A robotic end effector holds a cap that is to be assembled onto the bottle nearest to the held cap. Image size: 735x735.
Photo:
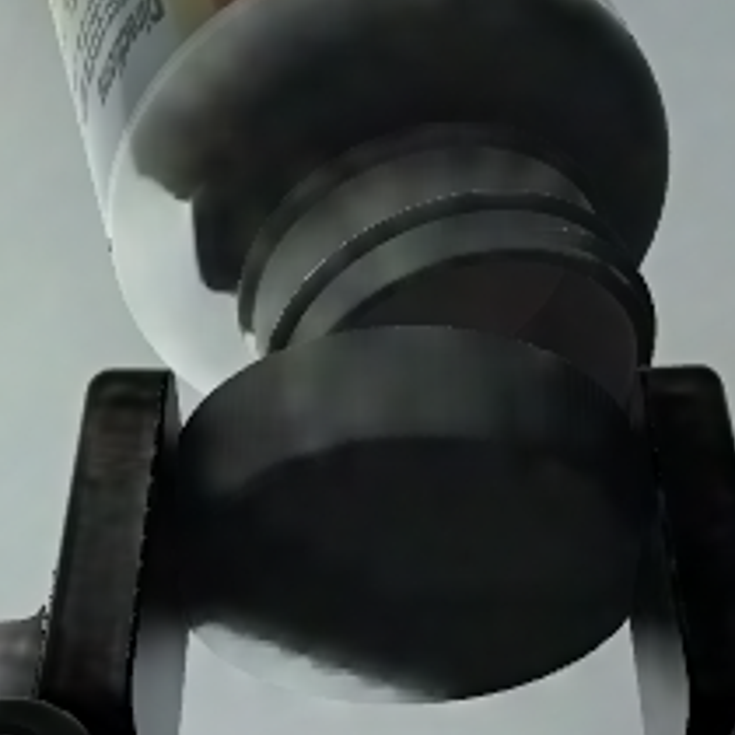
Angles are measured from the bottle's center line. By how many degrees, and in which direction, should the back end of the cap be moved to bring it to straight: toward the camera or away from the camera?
3°, toward the camera

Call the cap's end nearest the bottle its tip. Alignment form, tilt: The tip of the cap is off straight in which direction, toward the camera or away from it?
The tip is off straight by 3° toward the camera.

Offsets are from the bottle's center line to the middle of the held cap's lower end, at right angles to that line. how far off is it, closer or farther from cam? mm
closer, 4 mm
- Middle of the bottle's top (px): [472, 398]
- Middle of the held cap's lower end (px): [404, 479]
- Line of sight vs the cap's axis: 53 degrees
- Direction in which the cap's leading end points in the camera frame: [-0.02, -0.80, 0.60]
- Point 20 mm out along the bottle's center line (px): [538, 559]
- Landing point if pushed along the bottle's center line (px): [376, 402]
